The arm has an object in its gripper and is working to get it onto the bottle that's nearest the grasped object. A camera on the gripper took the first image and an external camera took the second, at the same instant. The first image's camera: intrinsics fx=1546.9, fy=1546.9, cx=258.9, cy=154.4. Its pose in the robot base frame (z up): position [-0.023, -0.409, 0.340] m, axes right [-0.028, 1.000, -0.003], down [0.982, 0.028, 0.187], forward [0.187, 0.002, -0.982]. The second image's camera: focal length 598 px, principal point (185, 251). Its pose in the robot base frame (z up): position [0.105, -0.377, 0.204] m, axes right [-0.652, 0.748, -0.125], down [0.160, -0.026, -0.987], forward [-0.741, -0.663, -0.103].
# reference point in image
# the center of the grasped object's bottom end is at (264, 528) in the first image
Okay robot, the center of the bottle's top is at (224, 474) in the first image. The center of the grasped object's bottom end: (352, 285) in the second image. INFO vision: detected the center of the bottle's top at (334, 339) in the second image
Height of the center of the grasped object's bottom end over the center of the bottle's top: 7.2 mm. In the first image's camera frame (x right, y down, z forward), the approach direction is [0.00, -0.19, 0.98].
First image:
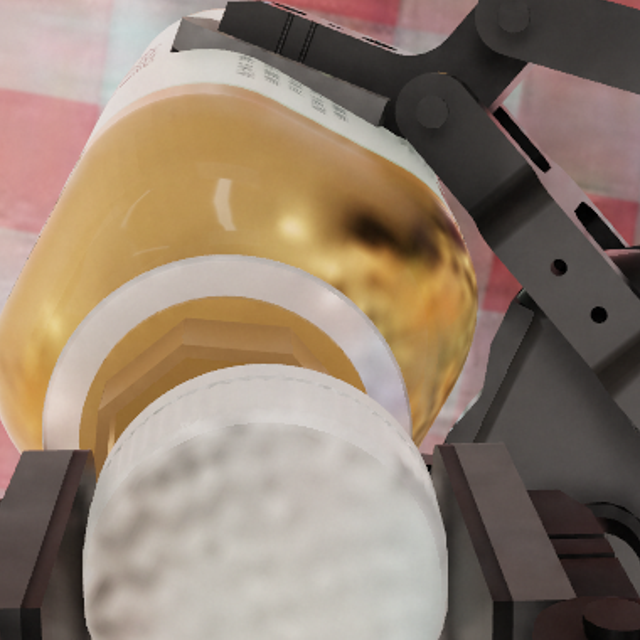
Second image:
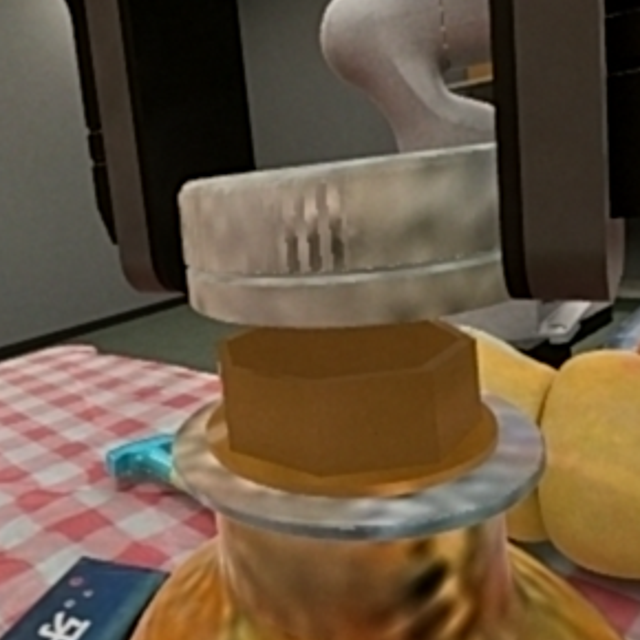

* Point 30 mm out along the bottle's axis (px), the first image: (215, 608)
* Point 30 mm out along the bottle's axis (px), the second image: (308, 83)
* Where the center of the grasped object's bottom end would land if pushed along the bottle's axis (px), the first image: (264, 500)
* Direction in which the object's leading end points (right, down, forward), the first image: [0.00, -0.19, 0.98]
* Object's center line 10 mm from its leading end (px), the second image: (343, 194)
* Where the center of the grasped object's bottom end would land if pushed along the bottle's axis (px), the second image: (358, 348)
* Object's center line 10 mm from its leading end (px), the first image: (265, 573)

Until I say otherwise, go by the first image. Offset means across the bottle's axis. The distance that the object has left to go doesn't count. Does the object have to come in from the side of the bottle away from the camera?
Yes
